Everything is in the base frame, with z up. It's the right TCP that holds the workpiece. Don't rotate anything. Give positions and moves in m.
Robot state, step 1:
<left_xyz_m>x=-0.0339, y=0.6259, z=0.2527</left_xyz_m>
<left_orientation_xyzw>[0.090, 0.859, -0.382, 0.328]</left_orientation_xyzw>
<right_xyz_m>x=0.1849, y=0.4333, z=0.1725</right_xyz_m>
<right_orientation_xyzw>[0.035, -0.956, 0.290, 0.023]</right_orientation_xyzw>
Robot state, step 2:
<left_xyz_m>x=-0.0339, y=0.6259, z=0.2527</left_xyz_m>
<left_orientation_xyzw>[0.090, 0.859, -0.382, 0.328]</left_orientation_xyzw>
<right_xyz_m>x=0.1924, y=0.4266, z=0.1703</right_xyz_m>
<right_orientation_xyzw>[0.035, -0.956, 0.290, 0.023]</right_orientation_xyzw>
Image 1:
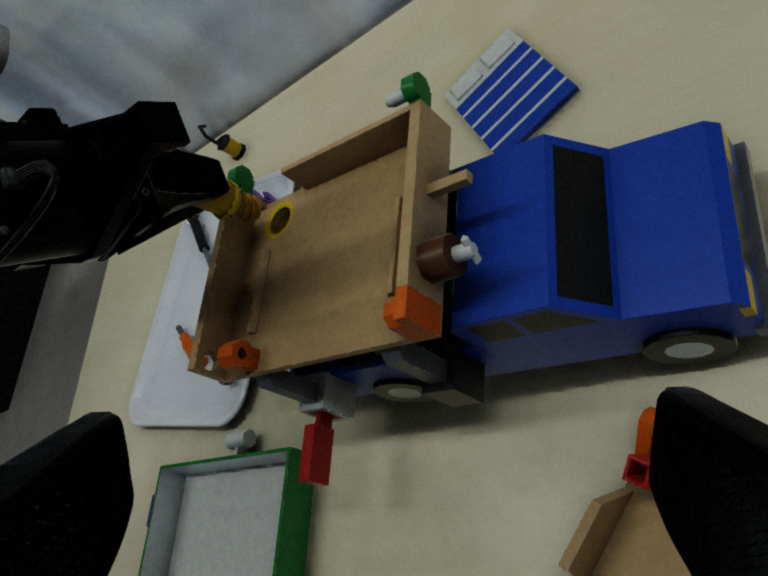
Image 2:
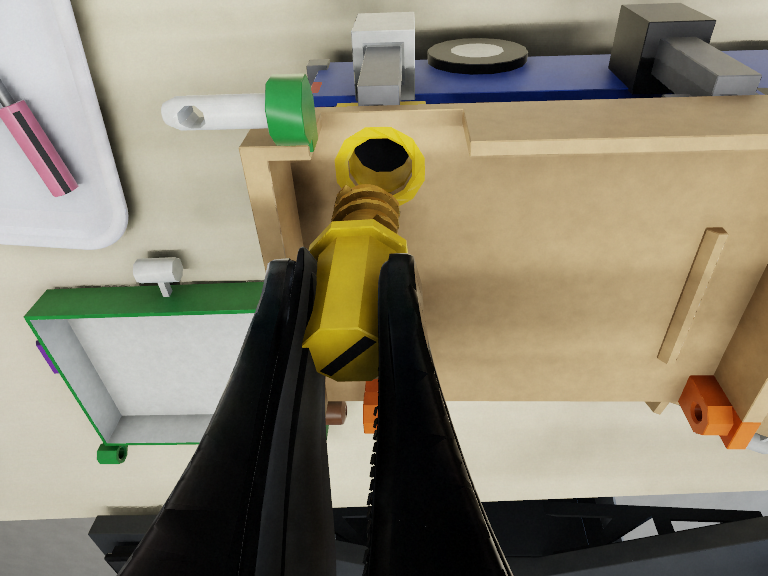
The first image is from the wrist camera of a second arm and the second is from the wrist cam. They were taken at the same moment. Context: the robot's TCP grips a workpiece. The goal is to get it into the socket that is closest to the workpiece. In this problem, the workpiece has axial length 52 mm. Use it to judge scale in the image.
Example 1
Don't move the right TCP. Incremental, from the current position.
x=0.0000, y=0.0000, z=0.0000
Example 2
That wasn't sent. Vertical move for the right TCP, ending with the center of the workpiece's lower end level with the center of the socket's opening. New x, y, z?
x=0.1924, y=0.4266, z=0.1525
